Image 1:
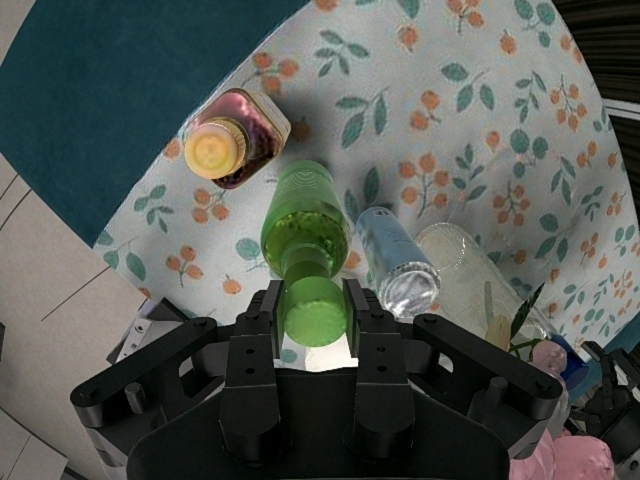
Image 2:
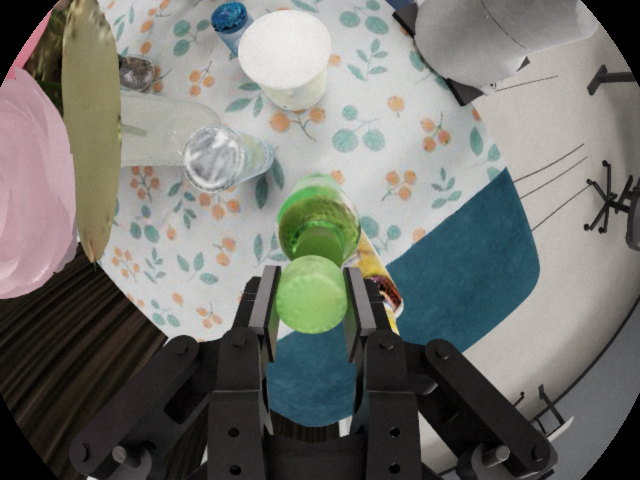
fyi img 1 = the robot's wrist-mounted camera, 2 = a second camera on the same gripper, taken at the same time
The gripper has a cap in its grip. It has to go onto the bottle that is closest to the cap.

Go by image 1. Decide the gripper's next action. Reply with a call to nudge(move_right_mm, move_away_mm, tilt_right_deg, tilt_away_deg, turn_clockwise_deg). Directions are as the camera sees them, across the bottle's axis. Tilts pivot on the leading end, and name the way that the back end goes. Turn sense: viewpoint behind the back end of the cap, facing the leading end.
nudge(-3.2, 2.7, -1, -1, 0)
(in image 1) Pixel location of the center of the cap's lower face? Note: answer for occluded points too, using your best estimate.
[314, 301]
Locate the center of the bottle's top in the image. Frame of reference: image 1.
[307, 281]
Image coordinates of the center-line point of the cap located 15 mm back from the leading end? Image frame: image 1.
[315, 321]
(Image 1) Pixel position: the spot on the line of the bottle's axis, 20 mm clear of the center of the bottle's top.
[307, 302]
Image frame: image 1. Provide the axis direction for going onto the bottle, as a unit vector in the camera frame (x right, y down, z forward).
[-0.05, -0.41, 0.91]
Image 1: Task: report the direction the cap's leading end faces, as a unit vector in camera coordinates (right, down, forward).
[-0.06, -0.42, 0.91]
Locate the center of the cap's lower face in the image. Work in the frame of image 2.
[312, 284]
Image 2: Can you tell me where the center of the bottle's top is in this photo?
[318, 258]
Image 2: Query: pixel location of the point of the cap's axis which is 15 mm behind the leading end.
[311, 303]
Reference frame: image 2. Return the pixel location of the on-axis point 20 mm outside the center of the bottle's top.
[319, 276]
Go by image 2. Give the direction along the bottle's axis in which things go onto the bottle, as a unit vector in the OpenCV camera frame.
[-0.01, -0.34, 0.94]
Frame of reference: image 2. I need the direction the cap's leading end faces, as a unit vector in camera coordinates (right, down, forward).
[0.00, -0.33, 0.95]
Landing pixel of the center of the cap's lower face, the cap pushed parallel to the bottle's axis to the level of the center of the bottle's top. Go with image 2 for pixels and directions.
[312, 263]
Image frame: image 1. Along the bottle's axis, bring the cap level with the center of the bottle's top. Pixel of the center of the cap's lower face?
[312, 277]
